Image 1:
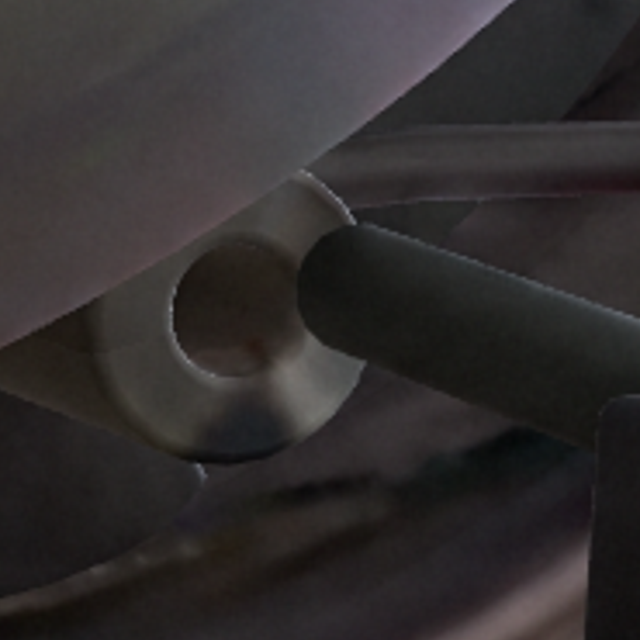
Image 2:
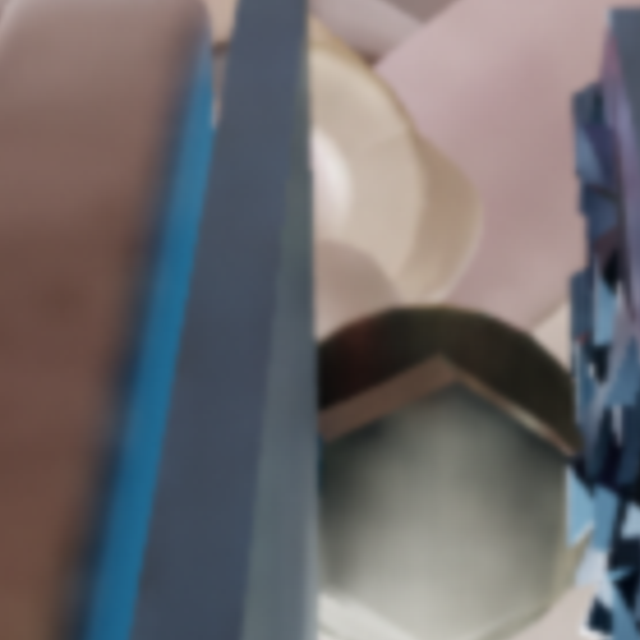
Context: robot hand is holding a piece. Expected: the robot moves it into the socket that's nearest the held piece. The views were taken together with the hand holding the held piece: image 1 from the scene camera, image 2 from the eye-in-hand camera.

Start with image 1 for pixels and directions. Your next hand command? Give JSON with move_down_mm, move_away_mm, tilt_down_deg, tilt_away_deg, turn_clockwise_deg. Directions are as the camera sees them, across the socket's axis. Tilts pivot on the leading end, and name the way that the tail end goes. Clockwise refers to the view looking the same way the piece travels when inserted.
{"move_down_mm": 2.7, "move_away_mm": 1.4, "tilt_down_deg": -2, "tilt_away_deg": -3, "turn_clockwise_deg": 0}
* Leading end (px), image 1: [347, 284]
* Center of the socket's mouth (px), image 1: [240, 312]
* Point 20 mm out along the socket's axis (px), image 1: [456, 381]
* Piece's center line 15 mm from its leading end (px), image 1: [530, 353]
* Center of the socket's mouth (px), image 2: [270, 194]
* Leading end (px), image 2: [324, 304]
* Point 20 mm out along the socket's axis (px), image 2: [327, 283]
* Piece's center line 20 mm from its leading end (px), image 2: [375, 396]
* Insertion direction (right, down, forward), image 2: [-0.12, -0.25, 0.96]
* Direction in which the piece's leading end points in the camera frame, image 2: [-0.08, -0.21, 0.97]
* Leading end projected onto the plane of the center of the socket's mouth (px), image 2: [293, 253]
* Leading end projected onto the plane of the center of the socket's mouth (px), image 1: [230, 249]
